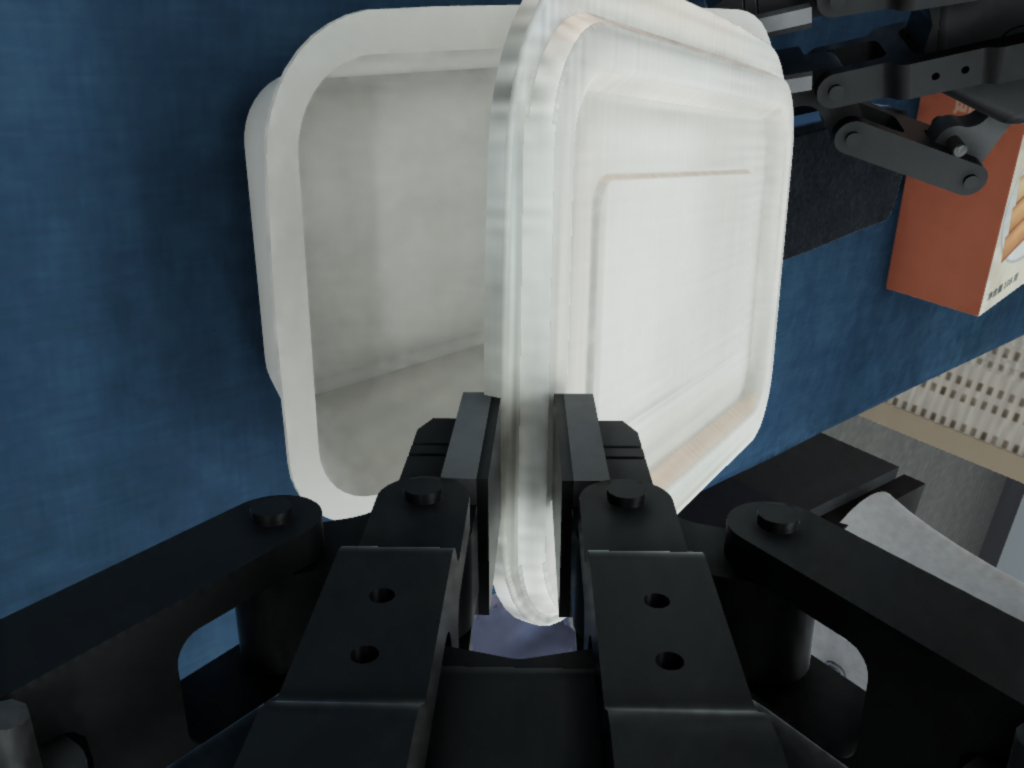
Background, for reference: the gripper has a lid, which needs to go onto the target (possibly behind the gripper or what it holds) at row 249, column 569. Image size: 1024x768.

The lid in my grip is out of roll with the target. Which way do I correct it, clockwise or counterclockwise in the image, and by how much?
Counterclockwise, by 8.3°.
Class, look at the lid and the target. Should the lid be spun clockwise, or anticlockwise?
anticlockwise
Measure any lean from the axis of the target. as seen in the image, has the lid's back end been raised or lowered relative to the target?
it's been raised.
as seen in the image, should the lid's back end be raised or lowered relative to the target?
it should be lowered.
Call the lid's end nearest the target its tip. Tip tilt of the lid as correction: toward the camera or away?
As correction, the tip should be tilted 14.2° away from the camera.
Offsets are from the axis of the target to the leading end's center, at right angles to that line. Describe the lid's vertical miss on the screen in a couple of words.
Too far up
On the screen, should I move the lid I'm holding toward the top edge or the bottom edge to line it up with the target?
bottom
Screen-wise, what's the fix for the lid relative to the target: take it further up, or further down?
Take it further down on the screen.
